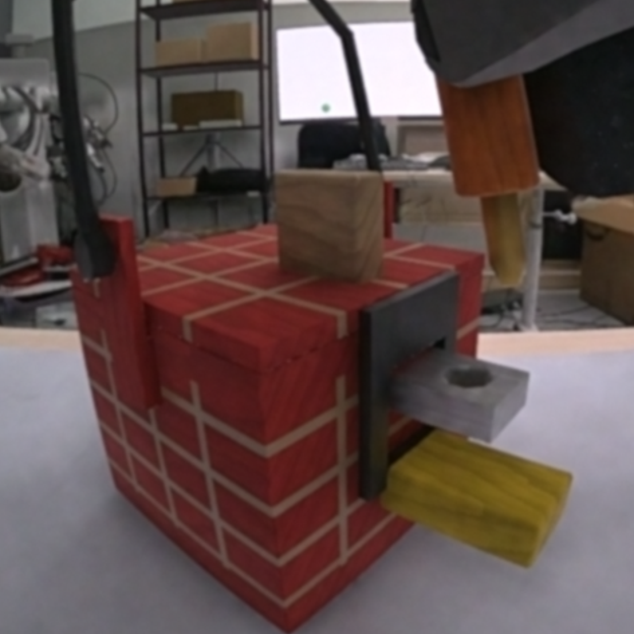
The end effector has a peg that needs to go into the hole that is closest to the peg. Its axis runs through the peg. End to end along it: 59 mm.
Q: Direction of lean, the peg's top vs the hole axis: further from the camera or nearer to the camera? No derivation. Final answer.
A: Further
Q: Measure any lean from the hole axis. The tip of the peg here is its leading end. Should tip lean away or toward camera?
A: away
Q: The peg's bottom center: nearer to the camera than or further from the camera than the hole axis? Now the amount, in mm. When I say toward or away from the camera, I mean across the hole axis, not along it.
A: 0 mm
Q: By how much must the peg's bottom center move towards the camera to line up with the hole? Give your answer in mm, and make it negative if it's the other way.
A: 0
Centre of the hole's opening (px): [467, 376]
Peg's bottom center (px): [511, 284]
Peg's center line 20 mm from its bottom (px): [493, 162]
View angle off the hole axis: 63.8 degrees
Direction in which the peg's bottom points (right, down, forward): [0.17, 0.98, 0.14]
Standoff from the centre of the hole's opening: 17 mm
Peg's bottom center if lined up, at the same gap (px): [474, 281]
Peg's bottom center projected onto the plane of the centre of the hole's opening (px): [501, 379]
